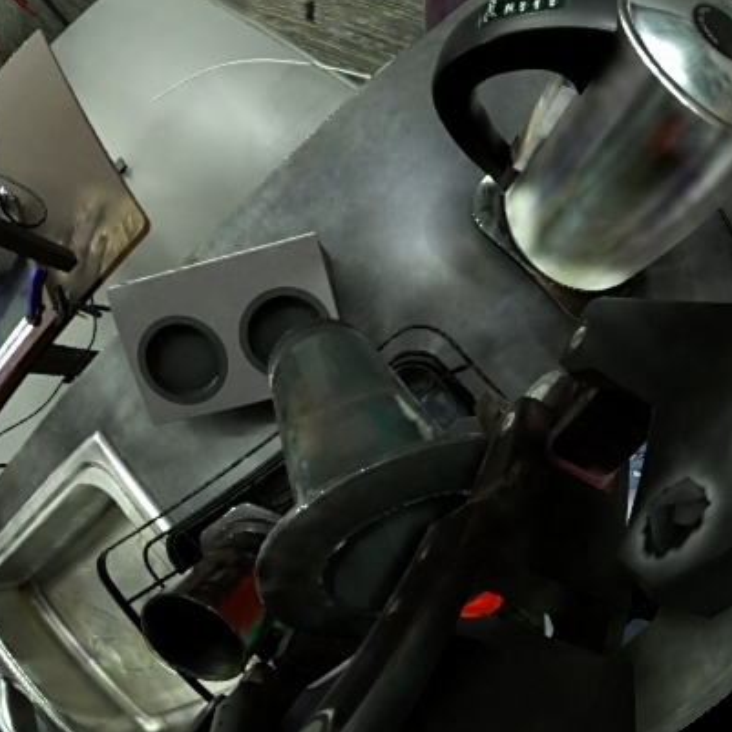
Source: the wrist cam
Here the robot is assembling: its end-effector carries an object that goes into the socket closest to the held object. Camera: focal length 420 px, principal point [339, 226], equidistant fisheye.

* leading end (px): [322, 369]
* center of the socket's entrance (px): [286, 334]
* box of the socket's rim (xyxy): [247, 295, 325, 371]
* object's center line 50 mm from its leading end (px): [348, 423]
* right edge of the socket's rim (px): [326, 333]
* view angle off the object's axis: 28.4°
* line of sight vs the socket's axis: 15.1°
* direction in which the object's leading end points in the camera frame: [-0.23, -0.12, 0.97]
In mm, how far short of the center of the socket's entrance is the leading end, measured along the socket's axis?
Can't tell exactly at this size: roughly 78 to 109 mm. A closer look would settle it.
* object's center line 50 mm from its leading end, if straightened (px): [340, 411]
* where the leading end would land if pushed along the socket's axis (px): [305, 327]
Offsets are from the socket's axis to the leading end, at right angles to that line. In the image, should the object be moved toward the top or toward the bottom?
Bottom
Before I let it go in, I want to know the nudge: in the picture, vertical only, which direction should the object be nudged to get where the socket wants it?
Down
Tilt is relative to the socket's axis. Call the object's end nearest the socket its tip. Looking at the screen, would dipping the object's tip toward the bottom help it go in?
Yes
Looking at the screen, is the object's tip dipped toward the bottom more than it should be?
No
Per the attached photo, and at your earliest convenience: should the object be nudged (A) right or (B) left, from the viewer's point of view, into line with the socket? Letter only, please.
B
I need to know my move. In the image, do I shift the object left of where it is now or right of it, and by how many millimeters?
Left of it, 13.4 mm
